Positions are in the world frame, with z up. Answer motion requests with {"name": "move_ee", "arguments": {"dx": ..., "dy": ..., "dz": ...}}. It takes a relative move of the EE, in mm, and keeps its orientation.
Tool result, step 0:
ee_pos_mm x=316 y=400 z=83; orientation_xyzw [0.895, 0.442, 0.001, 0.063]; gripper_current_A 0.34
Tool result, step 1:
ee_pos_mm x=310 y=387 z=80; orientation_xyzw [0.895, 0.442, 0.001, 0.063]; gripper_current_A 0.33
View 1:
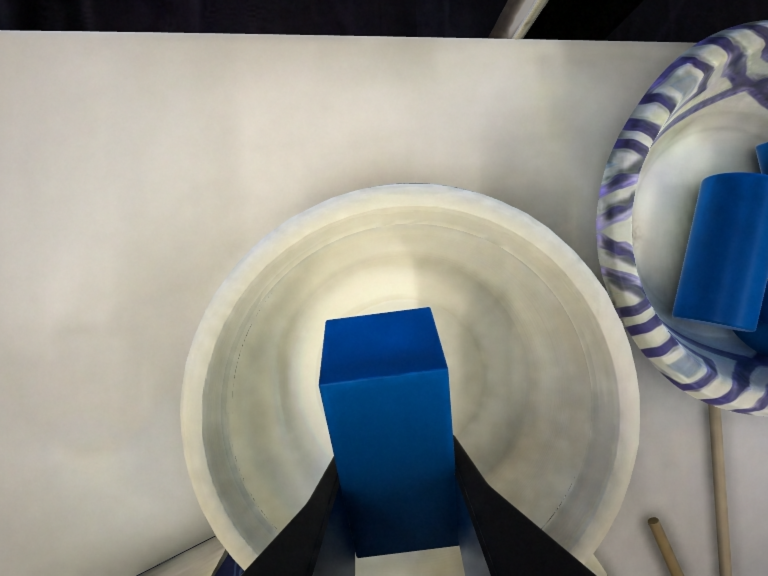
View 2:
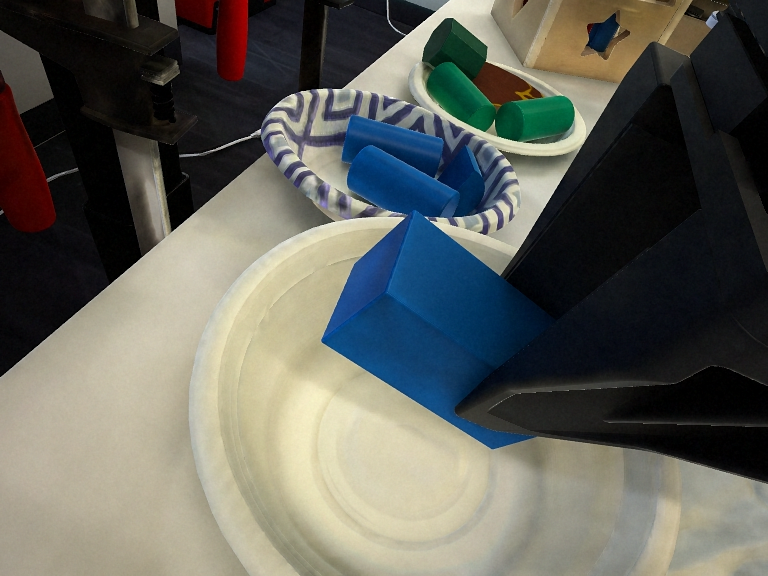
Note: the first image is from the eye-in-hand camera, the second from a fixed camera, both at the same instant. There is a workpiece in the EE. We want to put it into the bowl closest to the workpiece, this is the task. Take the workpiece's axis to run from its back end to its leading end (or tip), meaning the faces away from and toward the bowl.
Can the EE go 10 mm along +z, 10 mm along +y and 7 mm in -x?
{"name": "move_ee", "arguments": {"dx": -7, "dy": 10, "dz": 10}}

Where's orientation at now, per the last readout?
[0.895, 0.442, 0.001, 0.063]
